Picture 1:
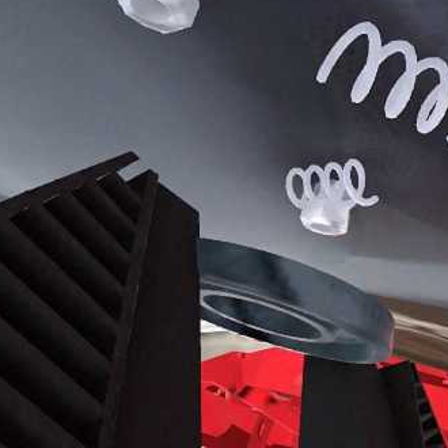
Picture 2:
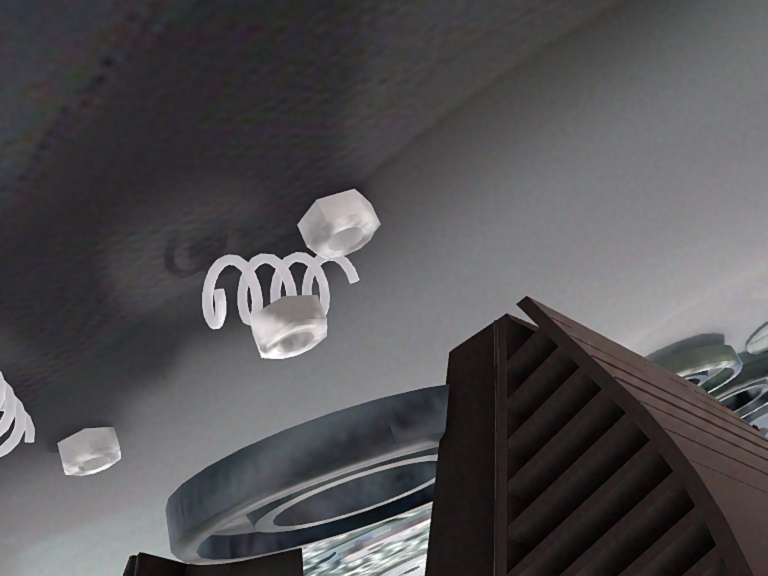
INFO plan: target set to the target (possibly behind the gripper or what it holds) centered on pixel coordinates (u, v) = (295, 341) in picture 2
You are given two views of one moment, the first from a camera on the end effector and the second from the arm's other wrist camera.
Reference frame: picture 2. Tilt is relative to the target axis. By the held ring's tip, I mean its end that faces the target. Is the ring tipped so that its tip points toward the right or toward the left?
Its tip points toward the right.
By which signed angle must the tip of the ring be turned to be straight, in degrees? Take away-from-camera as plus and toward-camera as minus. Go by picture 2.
+4°
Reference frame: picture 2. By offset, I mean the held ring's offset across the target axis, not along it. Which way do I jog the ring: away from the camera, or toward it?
toward
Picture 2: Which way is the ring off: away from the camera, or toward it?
away
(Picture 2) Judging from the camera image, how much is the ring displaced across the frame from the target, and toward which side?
0.8 mm toward the right
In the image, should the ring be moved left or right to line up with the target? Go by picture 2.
Left
